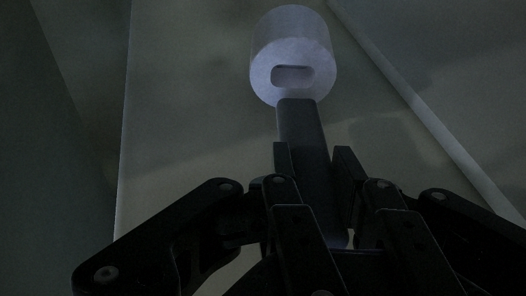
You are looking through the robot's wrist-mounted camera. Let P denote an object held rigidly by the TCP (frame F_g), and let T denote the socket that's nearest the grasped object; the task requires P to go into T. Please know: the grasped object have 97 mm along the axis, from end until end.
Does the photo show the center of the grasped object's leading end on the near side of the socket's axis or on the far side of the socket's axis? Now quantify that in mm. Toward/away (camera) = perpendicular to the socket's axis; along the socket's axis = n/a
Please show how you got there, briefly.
Leading end at (295, 104), socket at (292, 76)
Gap along the axis ≈ 10.5 mm
Pushed straight in, it lands at (294, 93)
Its miss has a component of 16.5 px to the far side
Scale that way ≈ 1.35 px/mm
Offset = 16.5 / 1.35 = 12.2 mm
Answer: Far side, 12.2 mm
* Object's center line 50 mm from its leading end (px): (306, 166)
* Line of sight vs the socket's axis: 35°
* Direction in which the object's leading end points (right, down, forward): [-0.04, -0.70, 0.71]
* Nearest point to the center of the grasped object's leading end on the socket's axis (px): (293, 87)
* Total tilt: 4°
